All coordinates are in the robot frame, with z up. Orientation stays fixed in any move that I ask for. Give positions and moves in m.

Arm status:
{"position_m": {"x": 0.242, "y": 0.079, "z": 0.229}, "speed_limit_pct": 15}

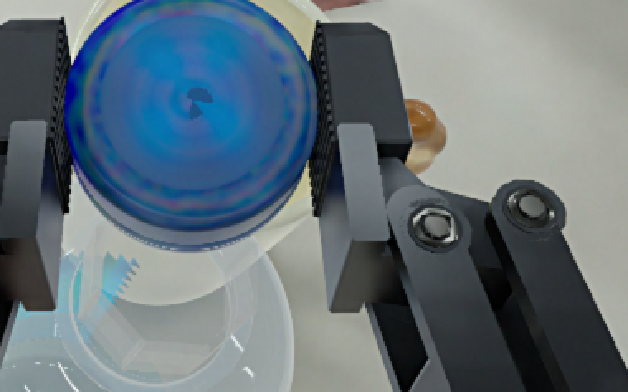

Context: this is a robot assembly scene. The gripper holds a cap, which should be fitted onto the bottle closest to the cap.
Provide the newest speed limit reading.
15%
